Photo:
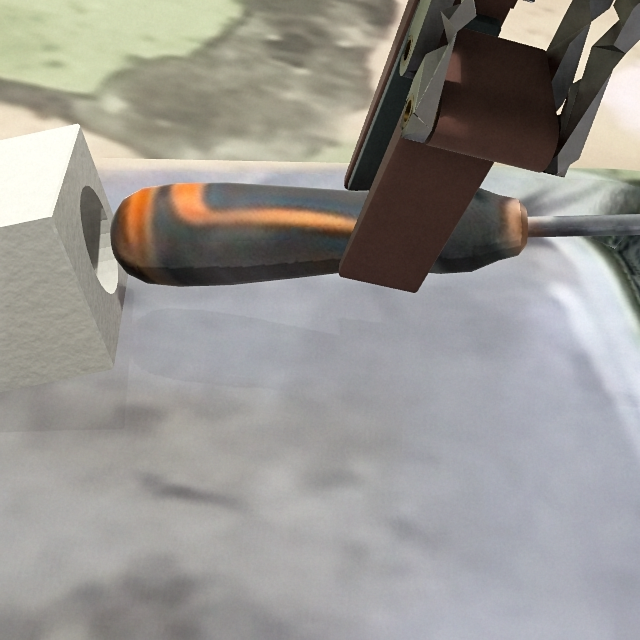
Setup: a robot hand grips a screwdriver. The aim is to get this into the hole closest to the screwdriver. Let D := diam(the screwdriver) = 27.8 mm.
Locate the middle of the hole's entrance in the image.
[100, 239]

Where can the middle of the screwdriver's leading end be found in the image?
[115, 236]

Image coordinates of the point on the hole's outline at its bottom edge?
[112, 293]

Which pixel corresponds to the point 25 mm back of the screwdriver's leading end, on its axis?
[205, 234]

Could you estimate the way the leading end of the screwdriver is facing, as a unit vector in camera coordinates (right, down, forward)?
[-0.99, 0.02, 0.10]

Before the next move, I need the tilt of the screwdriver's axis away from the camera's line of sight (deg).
71

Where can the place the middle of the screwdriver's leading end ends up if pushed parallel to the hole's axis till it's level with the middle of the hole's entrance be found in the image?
[99, 239]

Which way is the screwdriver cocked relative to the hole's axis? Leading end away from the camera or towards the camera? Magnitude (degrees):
6 deg away

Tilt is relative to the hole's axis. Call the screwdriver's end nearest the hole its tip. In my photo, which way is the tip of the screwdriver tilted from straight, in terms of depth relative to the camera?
Away from the camera

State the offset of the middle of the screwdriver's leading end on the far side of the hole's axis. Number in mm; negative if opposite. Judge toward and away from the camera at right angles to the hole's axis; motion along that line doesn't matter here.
-0.1
